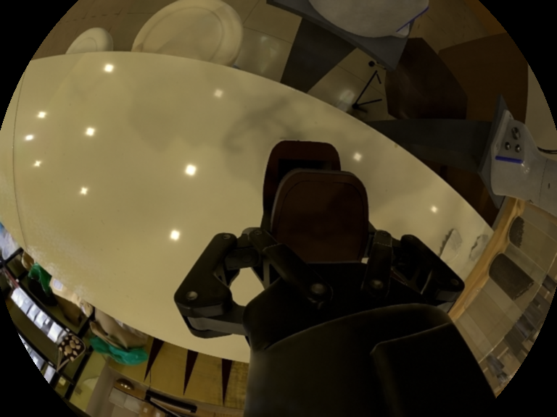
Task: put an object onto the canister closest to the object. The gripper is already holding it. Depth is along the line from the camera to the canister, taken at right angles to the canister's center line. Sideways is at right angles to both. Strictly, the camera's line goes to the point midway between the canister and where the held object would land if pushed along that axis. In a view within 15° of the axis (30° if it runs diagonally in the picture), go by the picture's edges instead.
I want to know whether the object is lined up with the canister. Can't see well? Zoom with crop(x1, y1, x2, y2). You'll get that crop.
crop(170, 90, 430, 350)
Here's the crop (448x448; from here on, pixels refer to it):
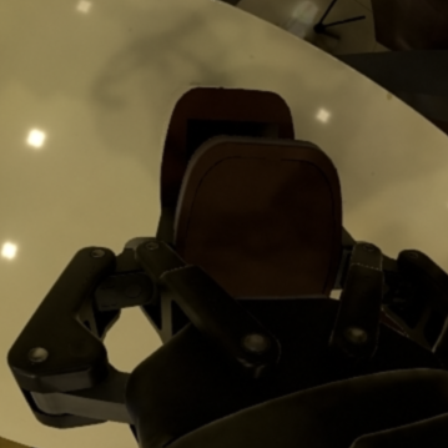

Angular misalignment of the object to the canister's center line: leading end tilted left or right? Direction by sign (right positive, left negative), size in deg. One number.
1

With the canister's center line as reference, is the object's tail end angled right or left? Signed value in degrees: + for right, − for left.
-1

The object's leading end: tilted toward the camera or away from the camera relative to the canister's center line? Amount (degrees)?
8 degrees away

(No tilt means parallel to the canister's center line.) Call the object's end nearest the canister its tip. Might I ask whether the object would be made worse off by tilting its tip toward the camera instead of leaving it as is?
No

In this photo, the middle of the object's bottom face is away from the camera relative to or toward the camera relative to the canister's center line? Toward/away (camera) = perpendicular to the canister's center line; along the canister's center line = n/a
Away

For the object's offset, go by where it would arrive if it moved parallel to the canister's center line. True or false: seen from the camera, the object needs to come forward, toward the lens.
True
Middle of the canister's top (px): [229, 188]
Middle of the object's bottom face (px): [255, 253]
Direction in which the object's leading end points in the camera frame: [0.01, -0.25, 0.97]
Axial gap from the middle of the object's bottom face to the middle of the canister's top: 26 mm
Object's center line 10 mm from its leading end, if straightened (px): [261, 265]
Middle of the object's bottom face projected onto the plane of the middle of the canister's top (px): [242, 229]
